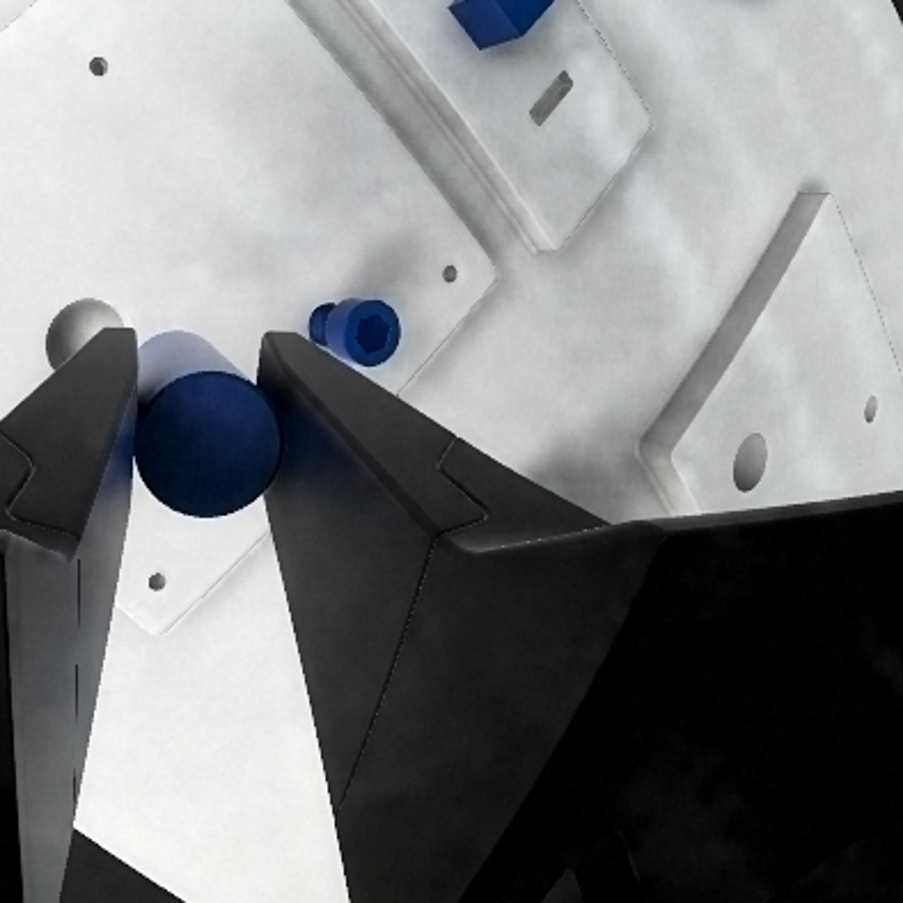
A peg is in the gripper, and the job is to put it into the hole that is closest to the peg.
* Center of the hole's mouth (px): [91, 344]
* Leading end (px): [176, 380]
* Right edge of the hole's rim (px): [135, 342]
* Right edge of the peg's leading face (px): [226, 380]
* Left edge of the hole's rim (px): [46, 344]
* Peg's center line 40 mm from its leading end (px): [201, 430]
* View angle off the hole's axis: 13°
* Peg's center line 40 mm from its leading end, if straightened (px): [272, 431]
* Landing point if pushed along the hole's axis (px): [130, 356]
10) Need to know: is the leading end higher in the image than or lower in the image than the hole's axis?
Lower
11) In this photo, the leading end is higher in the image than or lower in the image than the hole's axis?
Lower
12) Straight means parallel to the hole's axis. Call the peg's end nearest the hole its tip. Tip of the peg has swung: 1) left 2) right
2
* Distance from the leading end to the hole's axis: 8.1 mm
